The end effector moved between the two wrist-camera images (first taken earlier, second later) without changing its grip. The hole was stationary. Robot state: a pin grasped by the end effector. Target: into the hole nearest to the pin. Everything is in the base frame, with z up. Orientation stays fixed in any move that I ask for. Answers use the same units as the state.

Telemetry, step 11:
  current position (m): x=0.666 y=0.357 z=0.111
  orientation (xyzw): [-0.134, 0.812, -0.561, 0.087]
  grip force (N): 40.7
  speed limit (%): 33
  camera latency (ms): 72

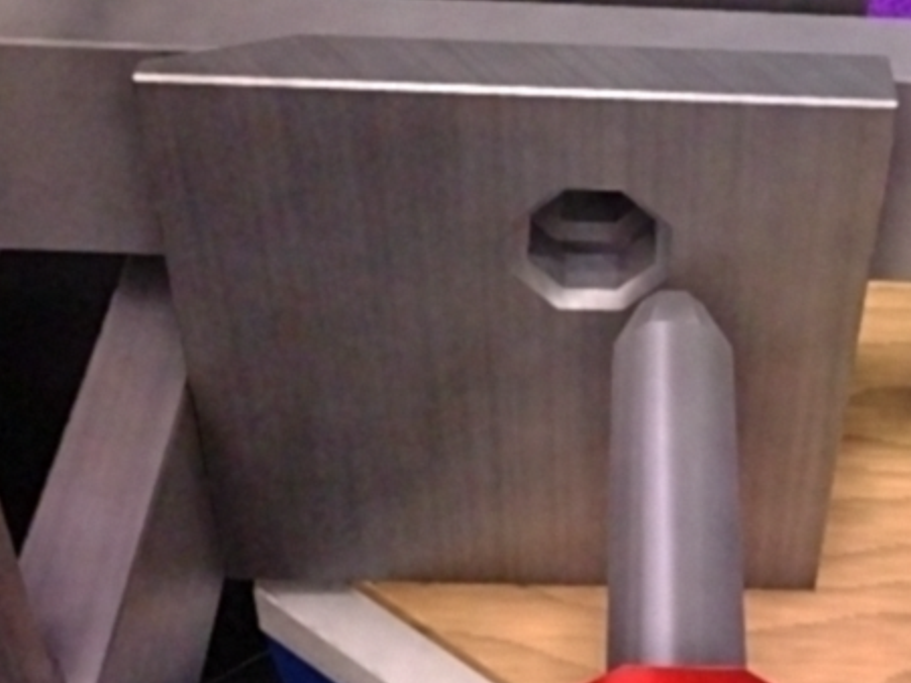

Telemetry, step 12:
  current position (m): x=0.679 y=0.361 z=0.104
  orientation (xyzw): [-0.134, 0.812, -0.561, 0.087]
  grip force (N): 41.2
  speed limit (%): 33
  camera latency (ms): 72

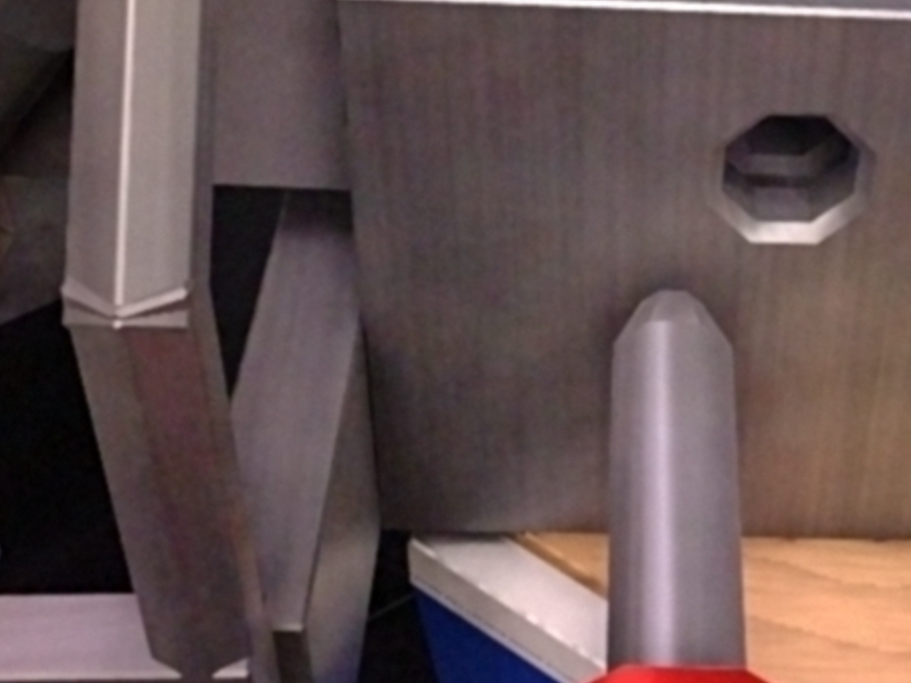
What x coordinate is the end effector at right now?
0.679
